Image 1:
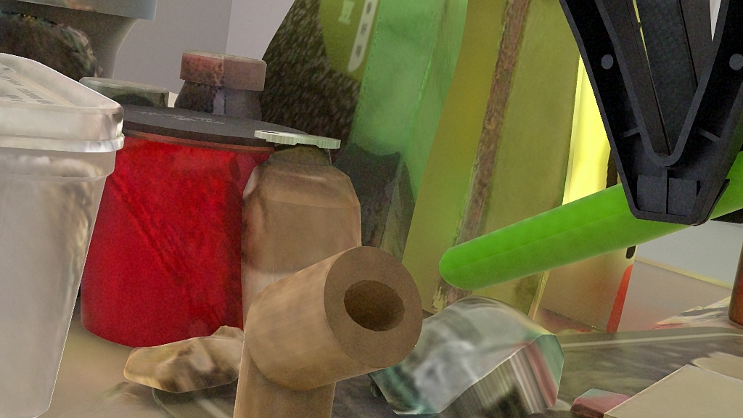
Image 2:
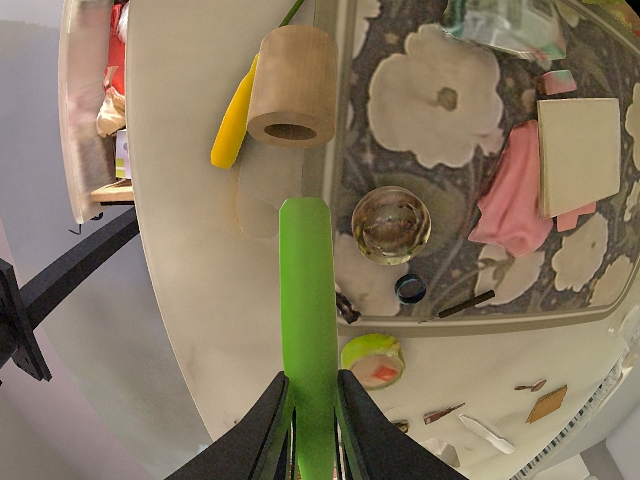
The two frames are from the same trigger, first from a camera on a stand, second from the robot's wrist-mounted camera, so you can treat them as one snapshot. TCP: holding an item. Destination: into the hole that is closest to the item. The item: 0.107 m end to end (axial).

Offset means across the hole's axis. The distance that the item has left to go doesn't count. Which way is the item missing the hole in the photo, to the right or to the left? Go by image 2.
It's missing it to the right.

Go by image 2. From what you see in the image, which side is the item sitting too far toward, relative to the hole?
The right

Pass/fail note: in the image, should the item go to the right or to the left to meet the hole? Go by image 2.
To the left

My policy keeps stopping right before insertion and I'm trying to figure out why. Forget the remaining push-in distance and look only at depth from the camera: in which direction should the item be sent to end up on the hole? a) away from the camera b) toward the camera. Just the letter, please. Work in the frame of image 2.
a

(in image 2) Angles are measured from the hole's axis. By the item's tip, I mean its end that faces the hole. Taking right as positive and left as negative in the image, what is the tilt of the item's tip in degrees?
-6°
